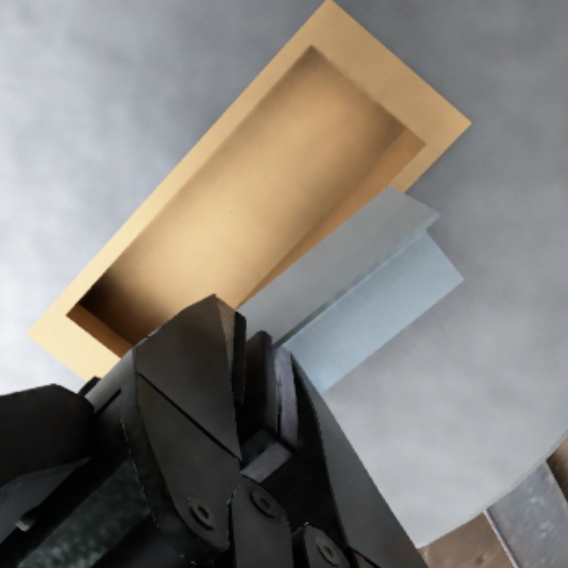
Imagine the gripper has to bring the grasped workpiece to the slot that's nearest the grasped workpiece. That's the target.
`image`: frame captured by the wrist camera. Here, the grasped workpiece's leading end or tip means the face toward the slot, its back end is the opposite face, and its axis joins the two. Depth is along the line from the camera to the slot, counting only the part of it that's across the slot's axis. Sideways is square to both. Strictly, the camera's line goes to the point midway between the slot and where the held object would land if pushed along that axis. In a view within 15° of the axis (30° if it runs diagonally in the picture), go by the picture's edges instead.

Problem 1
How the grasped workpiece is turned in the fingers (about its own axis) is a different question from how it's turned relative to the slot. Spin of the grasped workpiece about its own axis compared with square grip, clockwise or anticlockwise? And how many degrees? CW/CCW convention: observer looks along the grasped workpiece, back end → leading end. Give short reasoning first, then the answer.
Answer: Across its leading end, its midline runs from (155, 450) to (426, 232)
Square in the fingers, that would run from (175, 469) to (406, 211)
So it's rolled about 10° clockwise
So: 10° clockwise
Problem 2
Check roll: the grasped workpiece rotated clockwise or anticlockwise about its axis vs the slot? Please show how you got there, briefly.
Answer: Across its leading end, its midline runs from (155, 450) to (426, 232)
Matched to the slot, that would run from (176, 470) to (405, 211)
So it's rolled about 10° clockwise
So: clockwise
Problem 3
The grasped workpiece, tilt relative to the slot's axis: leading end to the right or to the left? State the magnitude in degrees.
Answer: 7° left
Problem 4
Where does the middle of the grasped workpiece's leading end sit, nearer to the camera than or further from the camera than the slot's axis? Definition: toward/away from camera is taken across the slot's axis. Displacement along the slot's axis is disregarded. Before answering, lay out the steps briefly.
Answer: Leading end at (288, 343), slot at (241, 232)
Gap along the axis ≈ 15.4 mm
Pushed straight in, it lands at (269, 303)
Its miss has a component of 76.2 px further from the camera
Scale that way ≈ 6.36 px/mm
Offset = 76.2 / 6.36 = 12.0 mm
So: further
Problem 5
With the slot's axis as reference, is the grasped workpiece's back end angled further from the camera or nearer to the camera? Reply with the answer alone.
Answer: nearer
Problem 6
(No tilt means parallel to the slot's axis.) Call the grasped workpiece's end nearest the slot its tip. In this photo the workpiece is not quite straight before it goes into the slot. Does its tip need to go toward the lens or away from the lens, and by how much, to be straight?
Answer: Toward the lens, 2°
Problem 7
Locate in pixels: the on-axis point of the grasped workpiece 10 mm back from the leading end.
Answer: (309, 366)
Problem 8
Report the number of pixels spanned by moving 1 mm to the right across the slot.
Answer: 7.0
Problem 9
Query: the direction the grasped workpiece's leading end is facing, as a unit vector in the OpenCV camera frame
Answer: [-0.05, -0.24, 0.97]
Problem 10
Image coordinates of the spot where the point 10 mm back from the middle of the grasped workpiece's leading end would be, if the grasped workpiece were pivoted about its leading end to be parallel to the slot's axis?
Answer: (302, 372)
